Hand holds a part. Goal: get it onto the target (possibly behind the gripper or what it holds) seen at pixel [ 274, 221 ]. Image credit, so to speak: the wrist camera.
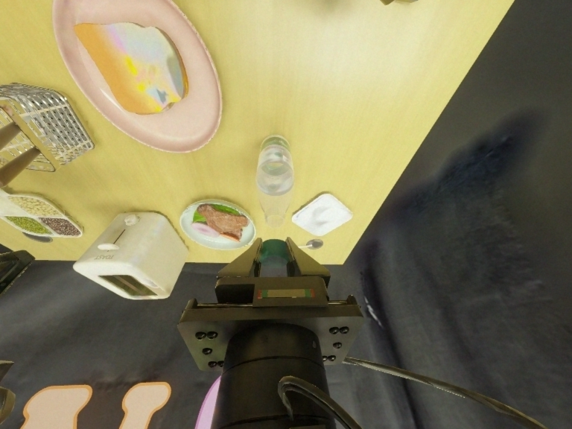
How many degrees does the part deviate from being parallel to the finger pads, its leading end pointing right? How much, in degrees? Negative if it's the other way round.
1

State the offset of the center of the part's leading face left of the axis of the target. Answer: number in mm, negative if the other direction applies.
0.2

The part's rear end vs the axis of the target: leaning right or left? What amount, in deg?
Left, 1 deg

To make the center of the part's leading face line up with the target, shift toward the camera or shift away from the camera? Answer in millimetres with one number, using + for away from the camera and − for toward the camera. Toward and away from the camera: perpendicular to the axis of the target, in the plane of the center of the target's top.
-5.4

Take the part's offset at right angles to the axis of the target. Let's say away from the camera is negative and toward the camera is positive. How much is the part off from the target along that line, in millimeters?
-5.4 mm
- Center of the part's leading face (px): (274, 246)
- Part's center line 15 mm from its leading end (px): (274, 259)
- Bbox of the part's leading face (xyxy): [260, 238, 288, 253]
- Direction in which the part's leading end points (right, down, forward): [-0.02, -0.75, 0.66]
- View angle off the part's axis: 59 deg
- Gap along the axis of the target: 32.5 mm
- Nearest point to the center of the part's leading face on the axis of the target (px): (274, 243)
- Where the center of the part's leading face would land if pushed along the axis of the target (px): (274, 224)
